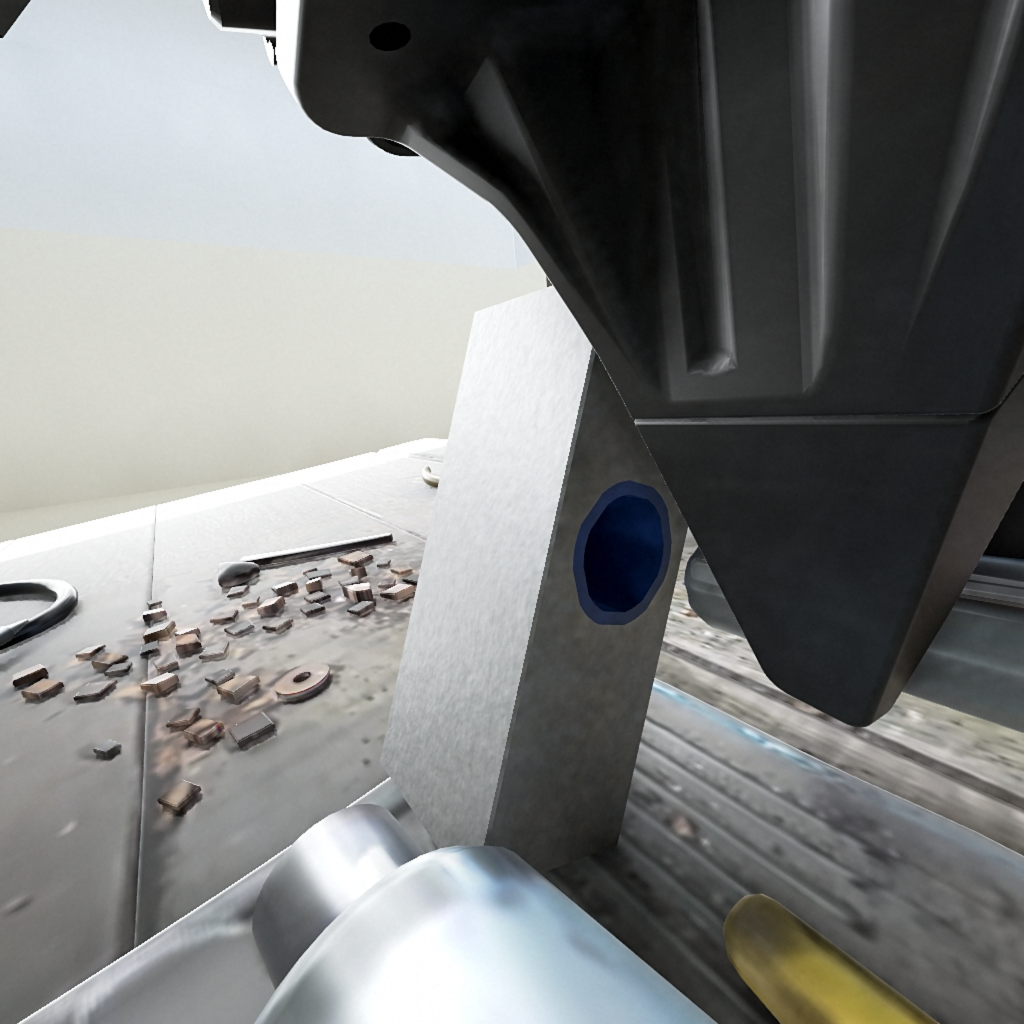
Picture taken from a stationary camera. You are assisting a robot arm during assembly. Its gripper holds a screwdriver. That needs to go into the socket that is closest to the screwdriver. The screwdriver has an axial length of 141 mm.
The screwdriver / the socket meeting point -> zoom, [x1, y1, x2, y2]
[394, 380, 1024, 1010]
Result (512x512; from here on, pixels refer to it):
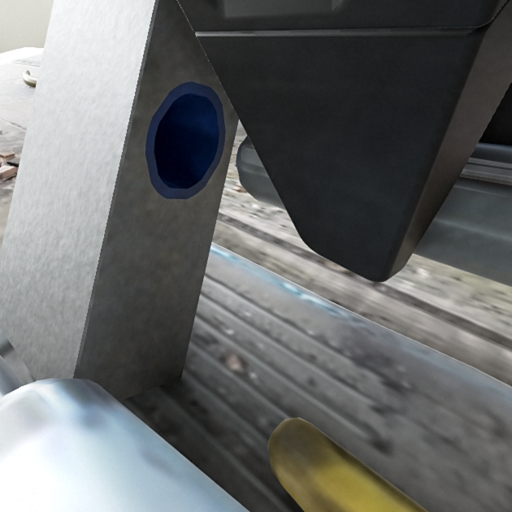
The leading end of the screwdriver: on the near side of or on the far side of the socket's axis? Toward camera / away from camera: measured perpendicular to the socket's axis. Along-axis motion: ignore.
Far side
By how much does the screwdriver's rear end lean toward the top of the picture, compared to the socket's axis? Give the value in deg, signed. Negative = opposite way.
0.6
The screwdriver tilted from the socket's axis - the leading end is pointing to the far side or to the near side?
Far side
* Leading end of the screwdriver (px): [255, 157]
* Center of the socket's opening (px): [188, 141]
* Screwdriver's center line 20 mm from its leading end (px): [363, 184]
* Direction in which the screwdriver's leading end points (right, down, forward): [-0.41, -0.08, 0.91]
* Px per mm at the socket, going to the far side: 3.2
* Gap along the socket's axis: 13 mm
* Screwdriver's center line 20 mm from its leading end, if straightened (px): [377, 189]
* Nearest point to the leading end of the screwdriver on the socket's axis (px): [241, 156]
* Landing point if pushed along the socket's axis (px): [202, 142]
